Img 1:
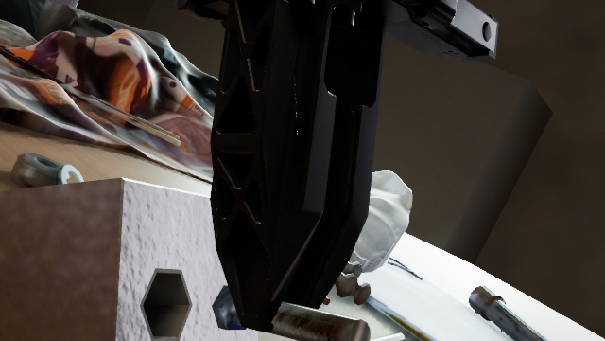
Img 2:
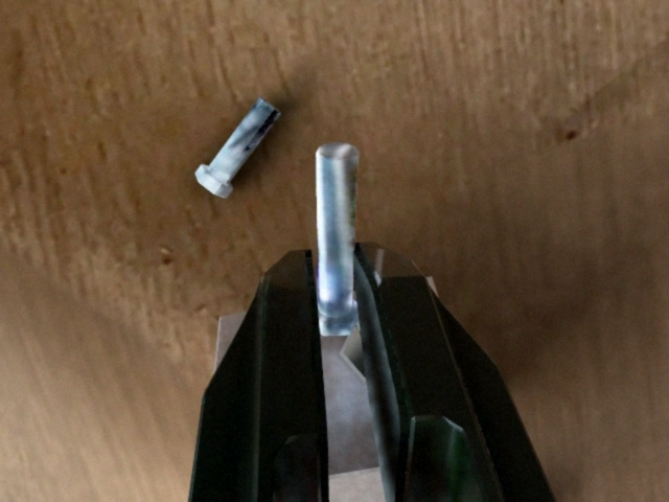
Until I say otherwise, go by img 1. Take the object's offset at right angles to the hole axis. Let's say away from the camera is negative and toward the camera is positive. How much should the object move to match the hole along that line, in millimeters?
+8.3 mm
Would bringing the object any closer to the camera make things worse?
No
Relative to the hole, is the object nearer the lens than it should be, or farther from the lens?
Farther
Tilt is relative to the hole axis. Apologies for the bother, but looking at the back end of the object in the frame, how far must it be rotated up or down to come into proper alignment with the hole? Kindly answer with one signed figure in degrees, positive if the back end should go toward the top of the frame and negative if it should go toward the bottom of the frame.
+8°
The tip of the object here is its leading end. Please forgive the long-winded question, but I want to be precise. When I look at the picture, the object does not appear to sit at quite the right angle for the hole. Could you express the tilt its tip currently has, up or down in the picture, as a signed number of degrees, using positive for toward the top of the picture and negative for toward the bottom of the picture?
+8°
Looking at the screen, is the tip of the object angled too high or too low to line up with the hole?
Too high
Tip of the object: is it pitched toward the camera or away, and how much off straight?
Away, 12°
